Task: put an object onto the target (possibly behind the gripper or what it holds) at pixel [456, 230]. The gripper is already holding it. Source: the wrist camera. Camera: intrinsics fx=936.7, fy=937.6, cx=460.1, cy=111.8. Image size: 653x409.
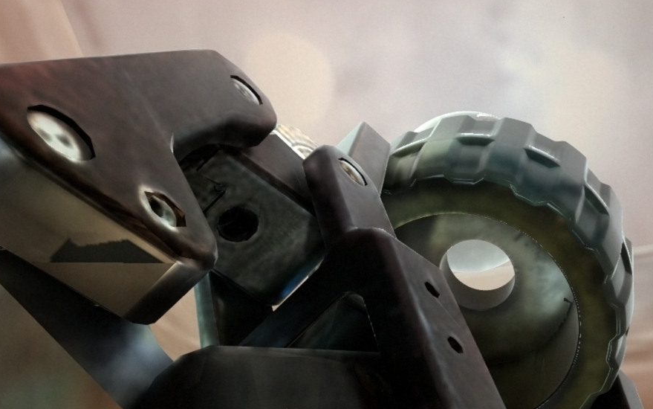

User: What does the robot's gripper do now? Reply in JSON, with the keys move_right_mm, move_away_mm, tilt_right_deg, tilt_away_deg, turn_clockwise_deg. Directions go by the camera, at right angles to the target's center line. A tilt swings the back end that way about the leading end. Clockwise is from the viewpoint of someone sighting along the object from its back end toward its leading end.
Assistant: {"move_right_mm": -6.7, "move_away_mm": -0.5, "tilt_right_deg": 3, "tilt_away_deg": 7, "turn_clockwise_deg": 0}
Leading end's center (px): (483, 254)
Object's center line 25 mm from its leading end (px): (464, 311)
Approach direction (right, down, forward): [0.14, -0.39, 0.91]
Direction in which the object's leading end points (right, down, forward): [0.16, -0.26, 0.95]
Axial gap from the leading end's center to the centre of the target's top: 6 mm
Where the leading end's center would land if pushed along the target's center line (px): (486, 240)
